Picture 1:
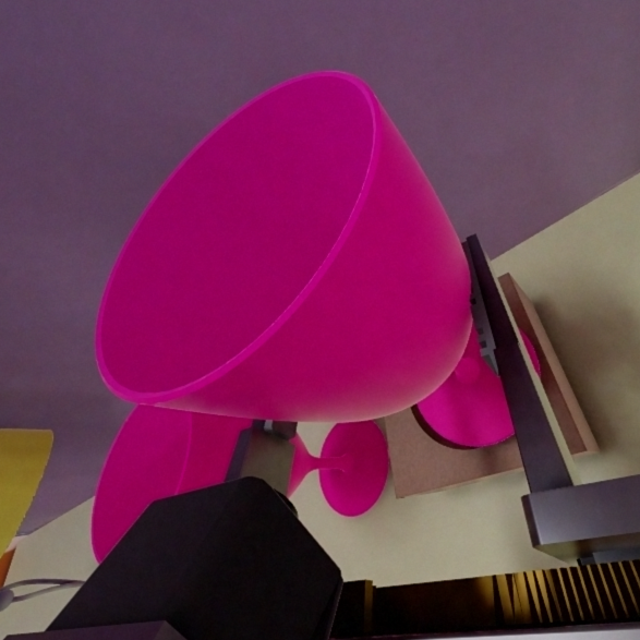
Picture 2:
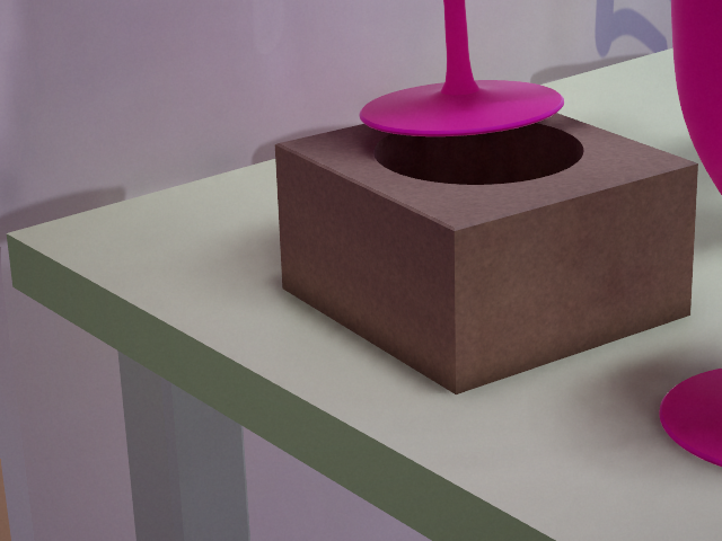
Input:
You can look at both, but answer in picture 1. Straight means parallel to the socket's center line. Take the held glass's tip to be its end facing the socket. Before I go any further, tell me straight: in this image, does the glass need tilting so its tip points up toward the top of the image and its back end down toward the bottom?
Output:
Yes
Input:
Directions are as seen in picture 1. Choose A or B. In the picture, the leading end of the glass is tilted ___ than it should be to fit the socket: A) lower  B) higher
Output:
A
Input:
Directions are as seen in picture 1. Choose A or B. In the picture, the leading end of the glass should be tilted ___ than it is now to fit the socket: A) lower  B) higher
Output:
B
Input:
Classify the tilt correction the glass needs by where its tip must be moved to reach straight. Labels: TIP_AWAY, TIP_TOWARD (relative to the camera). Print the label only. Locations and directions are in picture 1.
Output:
TIP_TOWARD
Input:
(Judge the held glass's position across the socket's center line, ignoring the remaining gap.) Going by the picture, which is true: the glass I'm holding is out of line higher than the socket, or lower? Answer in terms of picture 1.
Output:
higher
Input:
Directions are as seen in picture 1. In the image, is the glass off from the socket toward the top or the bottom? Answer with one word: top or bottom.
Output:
top
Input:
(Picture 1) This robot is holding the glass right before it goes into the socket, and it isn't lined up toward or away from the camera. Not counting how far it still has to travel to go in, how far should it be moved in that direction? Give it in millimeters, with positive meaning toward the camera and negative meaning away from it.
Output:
-11 mm
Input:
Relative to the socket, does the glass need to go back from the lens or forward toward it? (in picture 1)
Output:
Back from the lens, 11 mm.
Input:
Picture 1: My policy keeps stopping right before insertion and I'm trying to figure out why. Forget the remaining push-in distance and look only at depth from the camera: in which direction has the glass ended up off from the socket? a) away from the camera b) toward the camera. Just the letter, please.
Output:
b
